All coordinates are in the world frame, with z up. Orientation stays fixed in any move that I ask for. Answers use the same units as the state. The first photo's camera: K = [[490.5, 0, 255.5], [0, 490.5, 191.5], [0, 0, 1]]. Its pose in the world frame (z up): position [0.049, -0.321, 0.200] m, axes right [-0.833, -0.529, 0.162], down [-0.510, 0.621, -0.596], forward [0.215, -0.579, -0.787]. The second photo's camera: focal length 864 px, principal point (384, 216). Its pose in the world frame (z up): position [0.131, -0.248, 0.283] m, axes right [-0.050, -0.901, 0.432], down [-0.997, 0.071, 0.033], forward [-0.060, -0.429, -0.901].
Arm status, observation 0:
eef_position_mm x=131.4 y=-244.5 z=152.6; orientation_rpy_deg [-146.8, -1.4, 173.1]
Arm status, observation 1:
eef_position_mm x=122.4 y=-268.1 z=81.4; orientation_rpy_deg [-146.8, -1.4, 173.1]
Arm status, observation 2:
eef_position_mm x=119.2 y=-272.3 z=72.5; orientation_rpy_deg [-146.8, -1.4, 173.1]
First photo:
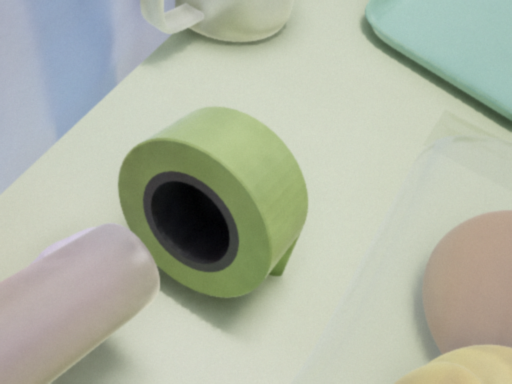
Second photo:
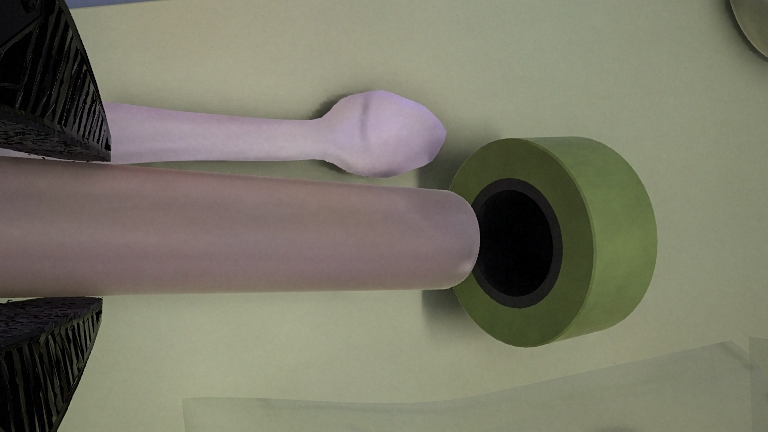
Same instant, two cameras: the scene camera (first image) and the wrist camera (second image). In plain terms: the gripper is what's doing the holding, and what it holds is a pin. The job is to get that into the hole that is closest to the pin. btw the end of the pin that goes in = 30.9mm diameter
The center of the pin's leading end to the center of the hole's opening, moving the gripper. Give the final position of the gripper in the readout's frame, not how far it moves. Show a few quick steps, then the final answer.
Now at x=119.2 y=-272.3 z=72.5
Move by x=-3.8 y=-27.1 z=-6.5
x: 119.2 - 3.8 = 115.4
y: -272.3 - 27.1 = -299.4
z: 72.5 - 6.5 = 66.0
Final answer: x=115.4 y=-299.4 z=66.0

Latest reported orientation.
[-146.8, -1.4, 173.1]

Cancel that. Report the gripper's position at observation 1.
x=122.4 y=-268.1 z=81.4

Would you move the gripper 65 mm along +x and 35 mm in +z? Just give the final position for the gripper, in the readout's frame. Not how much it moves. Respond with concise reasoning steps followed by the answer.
Now at x=119.2 y=-272.3 z=72.5
Move by x=65.0 y=0.0 z=35.0
x: 119.2 + 65.0 = 184.2
y: -272.3 + 0.0 = -272.3
z: 72.5 + 35.0 = 107.5
Final answer: x=184.2 y=-272.3 z=107.5
